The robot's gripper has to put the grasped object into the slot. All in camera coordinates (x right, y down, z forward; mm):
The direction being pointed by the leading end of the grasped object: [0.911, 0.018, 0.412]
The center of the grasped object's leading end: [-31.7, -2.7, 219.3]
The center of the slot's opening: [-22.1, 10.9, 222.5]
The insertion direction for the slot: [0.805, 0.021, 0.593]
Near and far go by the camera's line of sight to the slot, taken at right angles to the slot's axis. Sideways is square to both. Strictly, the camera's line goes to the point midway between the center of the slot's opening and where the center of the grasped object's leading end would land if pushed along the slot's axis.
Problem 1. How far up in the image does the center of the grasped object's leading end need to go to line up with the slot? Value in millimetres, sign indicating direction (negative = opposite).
-13.4
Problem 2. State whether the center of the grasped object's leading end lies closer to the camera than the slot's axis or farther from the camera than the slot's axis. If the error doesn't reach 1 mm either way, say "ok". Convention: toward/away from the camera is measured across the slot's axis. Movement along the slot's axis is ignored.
farther
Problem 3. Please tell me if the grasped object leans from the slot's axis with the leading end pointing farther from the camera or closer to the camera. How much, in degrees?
closer, 12 degrees
